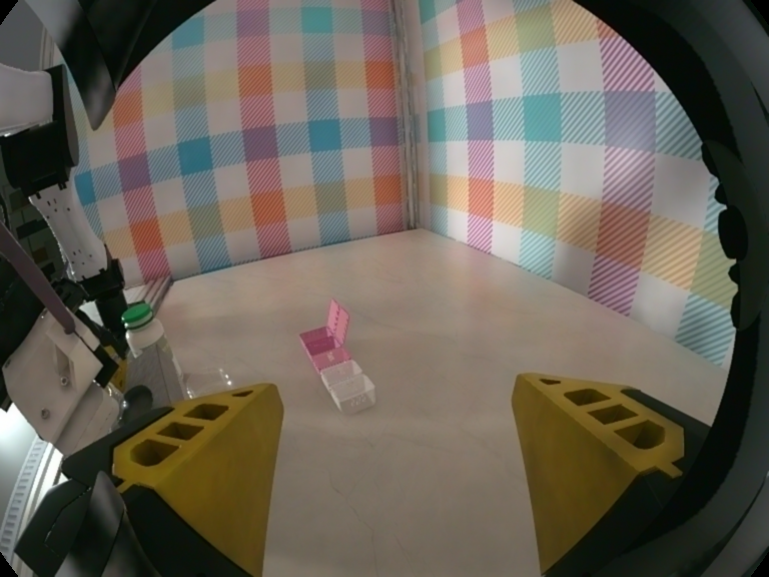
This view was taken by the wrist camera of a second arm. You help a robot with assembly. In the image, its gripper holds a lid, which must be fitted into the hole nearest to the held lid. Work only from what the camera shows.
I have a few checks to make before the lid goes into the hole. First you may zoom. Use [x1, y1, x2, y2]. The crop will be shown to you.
[60, 340, 170, 450]
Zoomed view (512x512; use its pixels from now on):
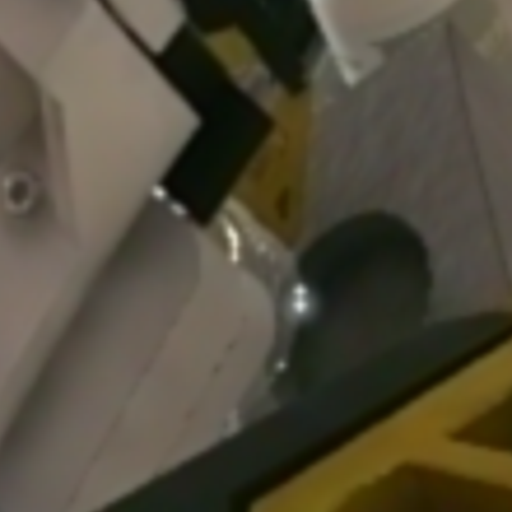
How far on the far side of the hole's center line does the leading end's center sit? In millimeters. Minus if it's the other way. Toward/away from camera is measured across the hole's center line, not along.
24
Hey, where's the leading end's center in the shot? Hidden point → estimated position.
(229, 330)
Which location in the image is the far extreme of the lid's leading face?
(185, 293)
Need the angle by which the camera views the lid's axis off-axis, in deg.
55°
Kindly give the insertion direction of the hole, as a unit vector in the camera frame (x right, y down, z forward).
[0.11, 0.71, 0.70]
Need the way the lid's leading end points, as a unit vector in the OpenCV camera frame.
[0.09, 0.73, 0.68]
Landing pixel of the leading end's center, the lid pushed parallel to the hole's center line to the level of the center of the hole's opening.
(240, 339)
